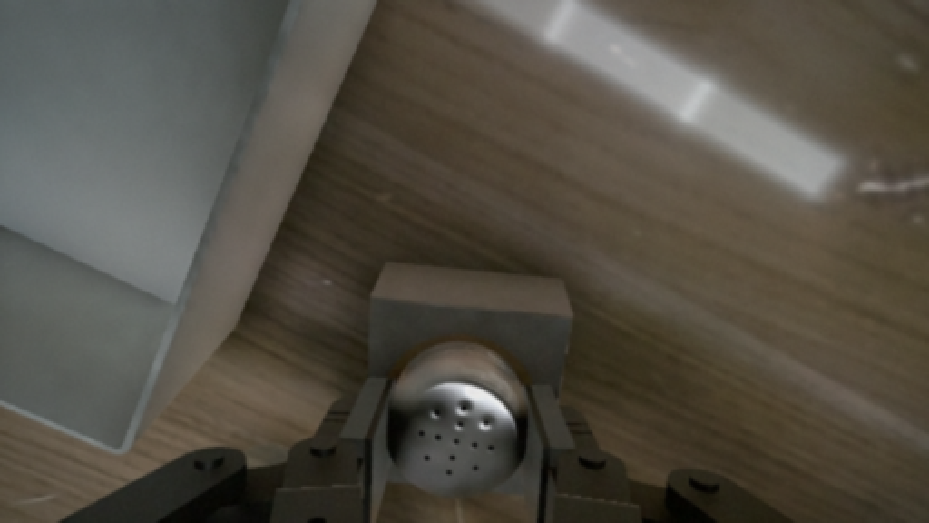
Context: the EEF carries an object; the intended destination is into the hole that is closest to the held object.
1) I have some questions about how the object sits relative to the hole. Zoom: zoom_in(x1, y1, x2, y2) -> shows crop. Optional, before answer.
zoom_in(310, 230, 580, 500)
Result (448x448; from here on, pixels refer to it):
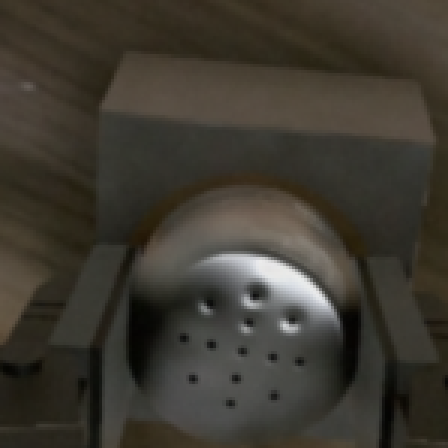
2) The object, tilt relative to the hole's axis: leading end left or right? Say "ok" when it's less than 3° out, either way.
ok
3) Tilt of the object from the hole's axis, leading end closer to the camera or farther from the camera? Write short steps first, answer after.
Leading end at [246, 287]
20 mm back along its center line: [242, 349]
If it were straight, that would be at [238, 371]
The difference has a component of 20.3 px closer to the camera
At about 6.04 px/mm, that's 20.3 / 6.04 = 3.4 mm
Its back end leans asin(3.4 / 20) = 10° that way, so its leading end points farther from the camera
So: farther
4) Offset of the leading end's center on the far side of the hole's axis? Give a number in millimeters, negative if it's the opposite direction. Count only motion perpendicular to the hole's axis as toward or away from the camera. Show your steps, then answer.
Leading end at [246, 287], hole at [247, 286]
Gap along the axis ≈ 5.7 mm
Pushed straight in, it lands at [247, 266]
Its miss has a component of 19.4 px closer to the camera
Scale that way ≈ 5.29 px/mm
Offset = 19.4 / 5.29 = 3.7 mm
So: -3.7
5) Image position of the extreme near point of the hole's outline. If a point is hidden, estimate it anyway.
[255, 189]
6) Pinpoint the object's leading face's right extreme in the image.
[352, 296]
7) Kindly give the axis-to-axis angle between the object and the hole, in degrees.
10
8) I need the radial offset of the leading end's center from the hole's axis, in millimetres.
3.7
